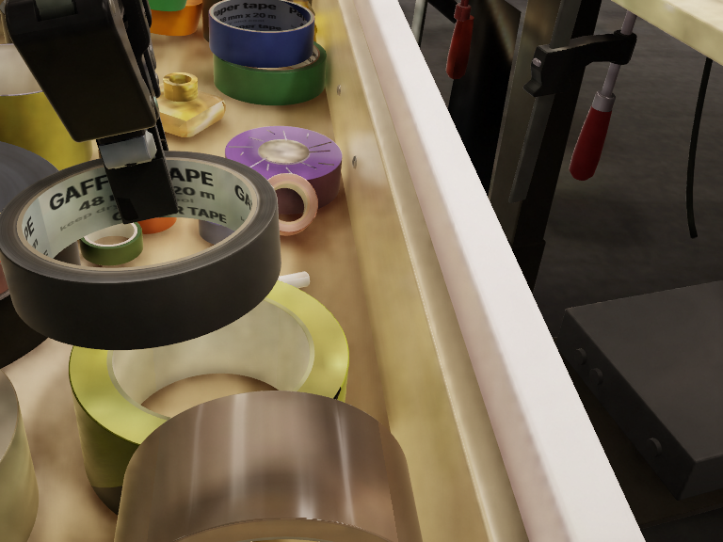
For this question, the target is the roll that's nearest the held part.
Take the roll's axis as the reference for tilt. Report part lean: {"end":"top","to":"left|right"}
{"end":"top","to":"left"}

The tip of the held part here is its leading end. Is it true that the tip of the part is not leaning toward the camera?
No

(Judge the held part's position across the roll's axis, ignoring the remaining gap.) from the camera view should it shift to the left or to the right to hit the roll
to the right

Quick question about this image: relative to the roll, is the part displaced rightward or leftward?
It's displaced leftward.

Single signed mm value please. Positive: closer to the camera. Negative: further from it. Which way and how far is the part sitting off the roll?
3.3

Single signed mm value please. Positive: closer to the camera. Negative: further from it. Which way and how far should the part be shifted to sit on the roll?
-3.3
